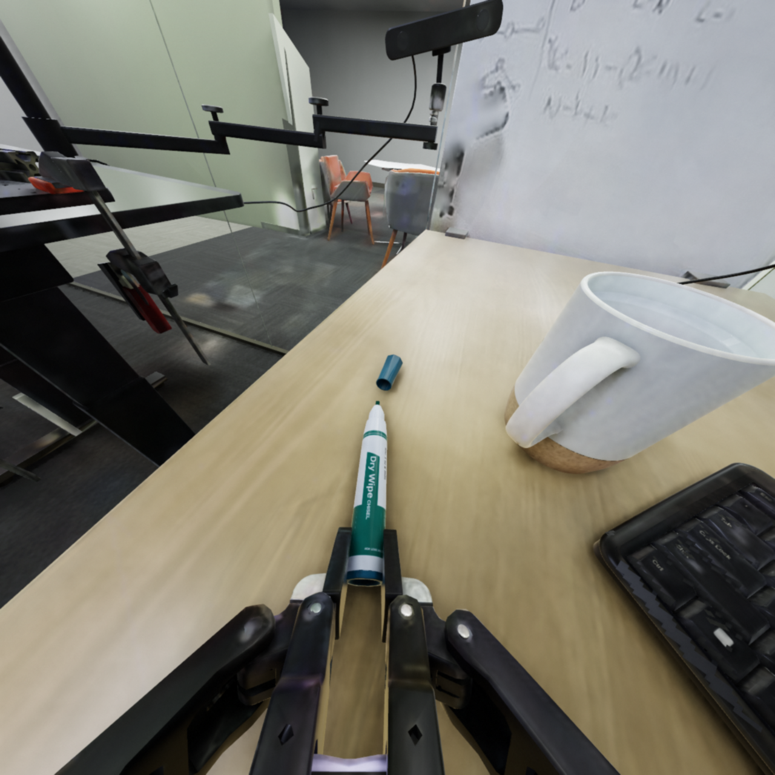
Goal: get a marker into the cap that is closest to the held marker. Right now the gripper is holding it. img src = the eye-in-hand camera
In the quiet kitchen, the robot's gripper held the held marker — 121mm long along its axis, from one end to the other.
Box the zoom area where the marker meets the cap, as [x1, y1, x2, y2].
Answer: [340, 350, 440, 450]
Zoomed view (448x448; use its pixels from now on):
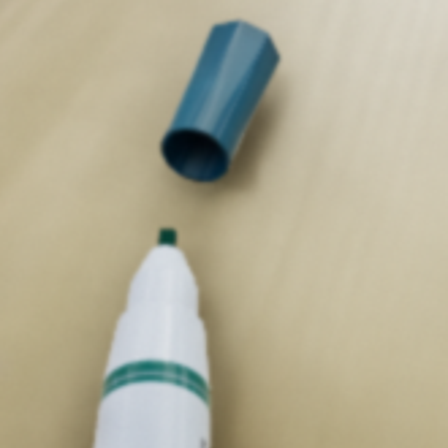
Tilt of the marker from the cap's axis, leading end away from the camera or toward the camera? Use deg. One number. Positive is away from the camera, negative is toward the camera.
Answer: 7
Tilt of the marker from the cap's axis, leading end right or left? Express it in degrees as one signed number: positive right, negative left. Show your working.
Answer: Leading end at [168, 231]
30 mm back along its center line: [158, 358]
If it were straight, that would be at [112, 356]
The difference has a component of 42.8 px right
At about 5.91 px/mm, that's 42.8 / 5.91 = 7.2 mm
Its tail end leans asin(7.2 / 30) = 14° that way, so its leading end points left
Answer: -14
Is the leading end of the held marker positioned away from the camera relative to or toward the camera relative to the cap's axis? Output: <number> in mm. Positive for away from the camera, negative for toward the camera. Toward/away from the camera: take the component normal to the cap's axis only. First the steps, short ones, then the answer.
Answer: Leading end at [168, 231], cap at [194, 155]
Gap along the axis ≈ 17.7 mm
Pushed straight in, it lands at [196, 169]
Its miss has a component of 11.8 px away from the camera
Scale that way ≈ 3.44 px/mm
Offset = 11.8 / 3.44 = 3.4 mm
Answer: 3.4
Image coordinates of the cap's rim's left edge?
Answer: [164, 141]
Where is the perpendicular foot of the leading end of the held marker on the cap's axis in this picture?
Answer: [166, 217]
